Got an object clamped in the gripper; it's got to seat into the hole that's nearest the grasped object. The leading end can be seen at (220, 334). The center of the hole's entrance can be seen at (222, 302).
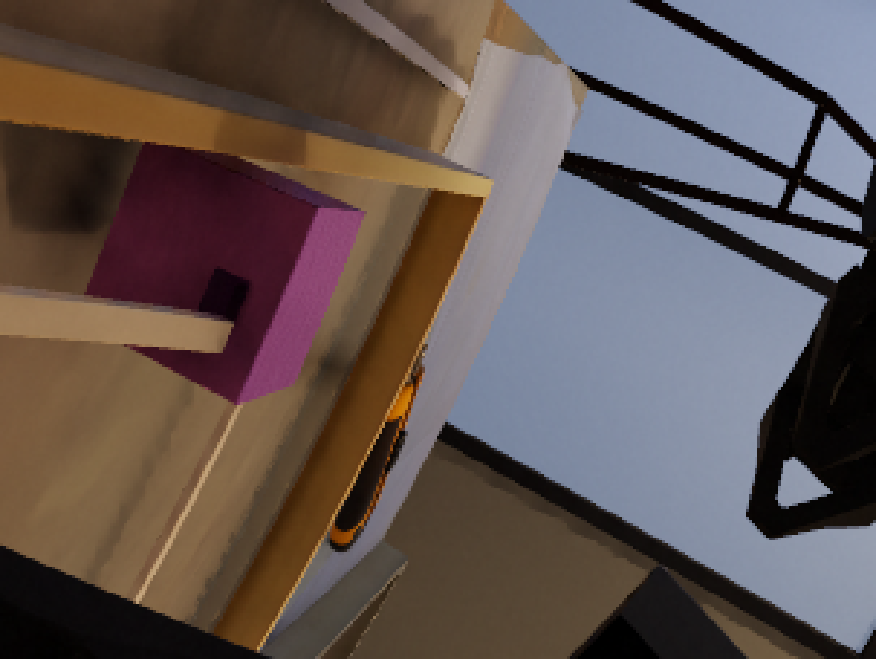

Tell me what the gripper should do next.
Tilt the object's back end 5 degrees down in the image and 4 degrees toward the camera, pivoting on its leading end. Move the object 5.5 mm up in the image. Then guide it straight in.
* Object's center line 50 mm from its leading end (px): (65, 327)
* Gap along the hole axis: 4.2 mm
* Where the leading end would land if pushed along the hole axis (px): (229, 332)
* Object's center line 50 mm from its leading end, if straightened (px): (92, 356)
